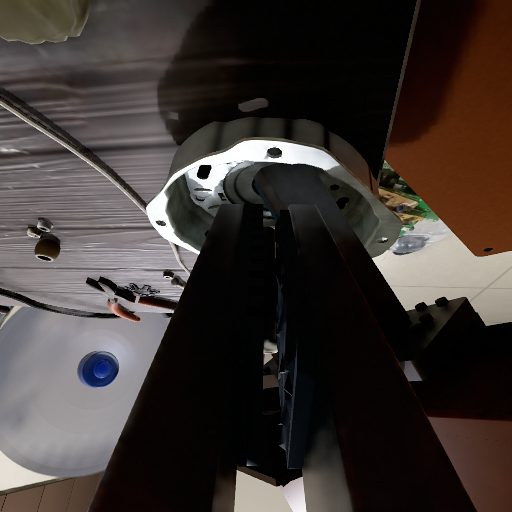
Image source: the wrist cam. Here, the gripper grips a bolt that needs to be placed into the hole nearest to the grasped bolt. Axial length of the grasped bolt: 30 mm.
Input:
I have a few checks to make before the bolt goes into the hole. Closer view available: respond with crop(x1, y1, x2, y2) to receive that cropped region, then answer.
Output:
crop(130, 80, 440, 390)
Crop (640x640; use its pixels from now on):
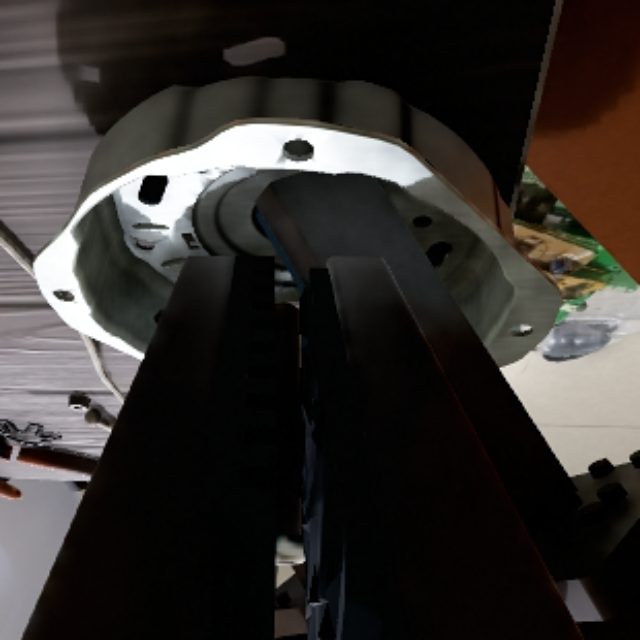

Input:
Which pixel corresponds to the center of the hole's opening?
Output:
[298, 150]

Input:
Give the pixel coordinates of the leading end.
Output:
[282, 307]

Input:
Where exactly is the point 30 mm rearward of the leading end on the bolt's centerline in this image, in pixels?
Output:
[281, 561]

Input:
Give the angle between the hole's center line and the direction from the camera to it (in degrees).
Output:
48°

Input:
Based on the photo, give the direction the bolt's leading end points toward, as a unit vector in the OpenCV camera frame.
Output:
[0.01, -0.94, 0.35]

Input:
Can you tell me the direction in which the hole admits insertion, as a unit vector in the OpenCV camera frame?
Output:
[0.09, -0.90, 0.42]

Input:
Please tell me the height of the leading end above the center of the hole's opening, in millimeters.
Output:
26.5 mm

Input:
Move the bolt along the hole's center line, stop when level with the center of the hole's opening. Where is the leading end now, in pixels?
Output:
[297, 141]

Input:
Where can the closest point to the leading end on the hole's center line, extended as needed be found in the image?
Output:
[283, 314]

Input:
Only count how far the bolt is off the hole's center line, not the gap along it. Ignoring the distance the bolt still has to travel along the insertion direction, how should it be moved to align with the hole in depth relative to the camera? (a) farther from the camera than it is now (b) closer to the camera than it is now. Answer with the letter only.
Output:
a

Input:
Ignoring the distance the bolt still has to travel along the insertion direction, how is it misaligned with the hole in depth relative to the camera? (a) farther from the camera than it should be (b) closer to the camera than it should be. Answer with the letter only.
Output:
b

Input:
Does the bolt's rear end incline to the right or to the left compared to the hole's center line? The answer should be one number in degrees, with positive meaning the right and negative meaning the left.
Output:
5

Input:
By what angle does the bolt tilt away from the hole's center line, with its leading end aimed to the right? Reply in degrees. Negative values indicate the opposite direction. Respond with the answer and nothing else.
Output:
-5

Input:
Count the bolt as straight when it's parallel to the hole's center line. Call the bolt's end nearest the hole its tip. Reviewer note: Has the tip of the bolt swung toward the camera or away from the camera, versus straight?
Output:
The tip has swung 5° toward the camera.

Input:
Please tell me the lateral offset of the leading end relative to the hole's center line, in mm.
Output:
1.9 mm
